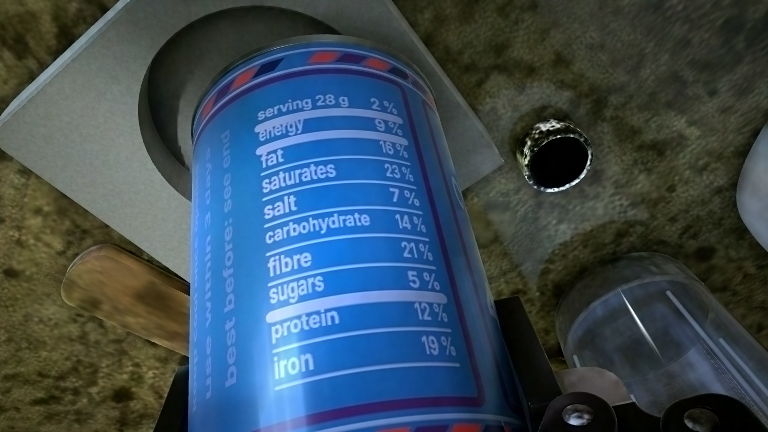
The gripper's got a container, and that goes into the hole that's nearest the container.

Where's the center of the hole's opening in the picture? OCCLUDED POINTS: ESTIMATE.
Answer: (267, 128)
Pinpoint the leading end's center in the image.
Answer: (318, 132)
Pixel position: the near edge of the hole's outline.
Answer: (262, 5)
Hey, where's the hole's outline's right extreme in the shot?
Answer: (387, 130)
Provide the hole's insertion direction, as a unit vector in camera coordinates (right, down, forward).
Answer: [-0.12, -0.59, 0.80]
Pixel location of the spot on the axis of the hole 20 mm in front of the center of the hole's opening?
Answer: (265, 159)
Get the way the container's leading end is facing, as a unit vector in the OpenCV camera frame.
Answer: [-0.16, -0.81, 0.56]
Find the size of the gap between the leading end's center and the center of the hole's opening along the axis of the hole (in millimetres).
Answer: 12.9
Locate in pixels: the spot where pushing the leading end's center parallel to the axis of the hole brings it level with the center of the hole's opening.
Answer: (316, 113)
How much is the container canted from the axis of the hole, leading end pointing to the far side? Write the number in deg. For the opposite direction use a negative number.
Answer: -19
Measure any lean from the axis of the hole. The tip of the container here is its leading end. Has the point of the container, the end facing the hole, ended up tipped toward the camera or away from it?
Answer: Toward the camera
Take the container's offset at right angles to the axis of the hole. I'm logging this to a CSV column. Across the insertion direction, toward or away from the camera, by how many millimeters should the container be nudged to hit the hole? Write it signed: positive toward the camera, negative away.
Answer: -5.6
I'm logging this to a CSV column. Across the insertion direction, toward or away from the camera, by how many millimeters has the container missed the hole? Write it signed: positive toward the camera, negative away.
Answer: 5.6
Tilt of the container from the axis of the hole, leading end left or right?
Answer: left
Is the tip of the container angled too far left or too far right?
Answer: Too far left
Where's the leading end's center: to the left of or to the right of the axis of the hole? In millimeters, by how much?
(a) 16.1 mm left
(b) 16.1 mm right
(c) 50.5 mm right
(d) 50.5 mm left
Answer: b
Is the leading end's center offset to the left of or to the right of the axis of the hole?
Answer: right
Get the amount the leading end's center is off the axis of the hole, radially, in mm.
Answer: 17.0
